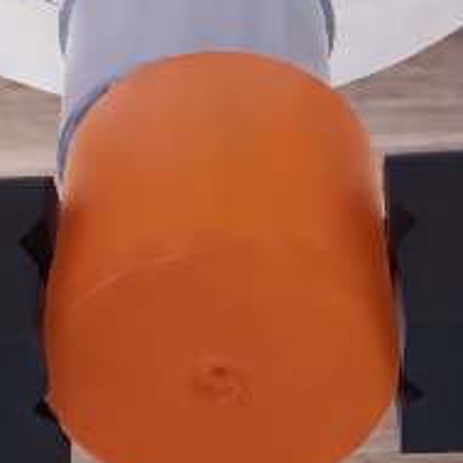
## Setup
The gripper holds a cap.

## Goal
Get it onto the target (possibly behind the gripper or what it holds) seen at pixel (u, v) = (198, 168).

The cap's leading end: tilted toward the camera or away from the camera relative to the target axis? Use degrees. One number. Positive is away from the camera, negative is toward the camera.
7
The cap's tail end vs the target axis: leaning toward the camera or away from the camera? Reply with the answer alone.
toward
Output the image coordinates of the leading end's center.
(220, 183)
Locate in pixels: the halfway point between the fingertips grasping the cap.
(222, 199)
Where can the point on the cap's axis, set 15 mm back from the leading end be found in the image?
(219, 297)
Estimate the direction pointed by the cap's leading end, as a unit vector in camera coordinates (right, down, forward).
[0.03, -0.60, 0.80]
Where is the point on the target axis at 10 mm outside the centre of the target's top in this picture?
(198, 251)
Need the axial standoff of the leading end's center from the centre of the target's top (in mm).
2.1
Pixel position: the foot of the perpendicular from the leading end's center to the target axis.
(198, 184)
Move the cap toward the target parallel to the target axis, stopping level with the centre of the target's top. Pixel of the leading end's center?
(220, 167)
